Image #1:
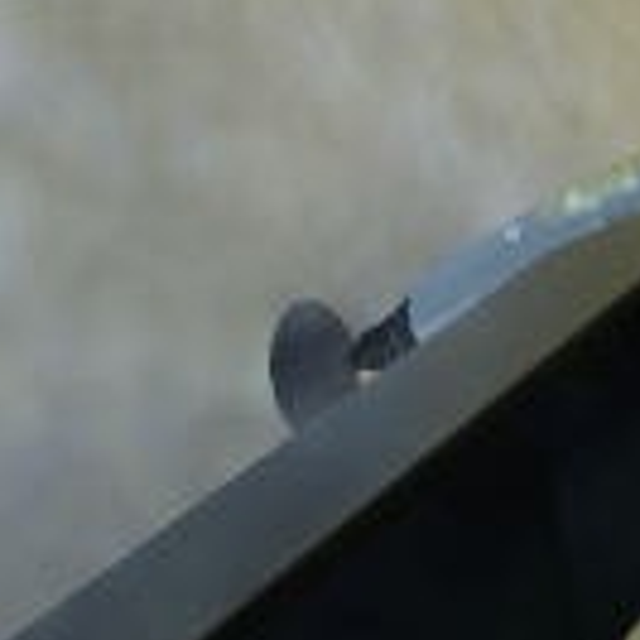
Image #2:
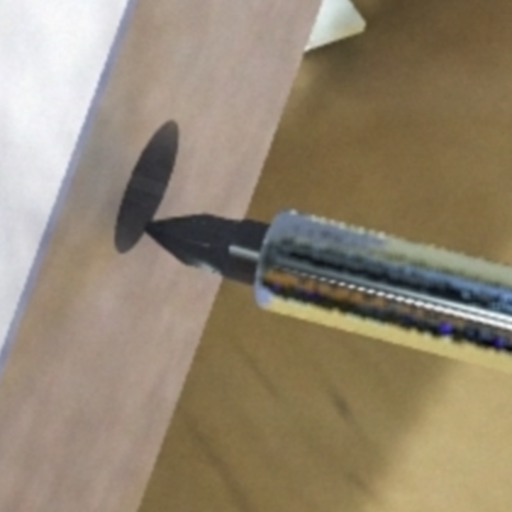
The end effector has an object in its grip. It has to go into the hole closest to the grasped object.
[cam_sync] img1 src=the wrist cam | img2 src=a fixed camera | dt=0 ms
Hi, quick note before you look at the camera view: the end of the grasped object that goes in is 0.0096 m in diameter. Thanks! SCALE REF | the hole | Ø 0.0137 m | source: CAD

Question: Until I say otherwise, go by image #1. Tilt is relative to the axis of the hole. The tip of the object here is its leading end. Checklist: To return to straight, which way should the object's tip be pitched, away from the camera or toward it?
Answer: The tip should be pitched 8° toward the camera.
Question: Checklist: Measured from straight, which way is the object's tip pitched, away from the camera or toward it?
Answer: The tip is pitched 8° away from the camera.
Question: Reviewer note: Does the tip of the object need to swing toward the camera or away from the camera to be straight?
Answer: The tip needs to swing 8° toward the camera.
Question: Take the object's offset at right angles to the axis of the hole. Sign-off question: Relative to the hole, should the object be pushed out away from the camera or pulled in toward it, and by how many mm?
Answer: In toward the camera, 3 mm
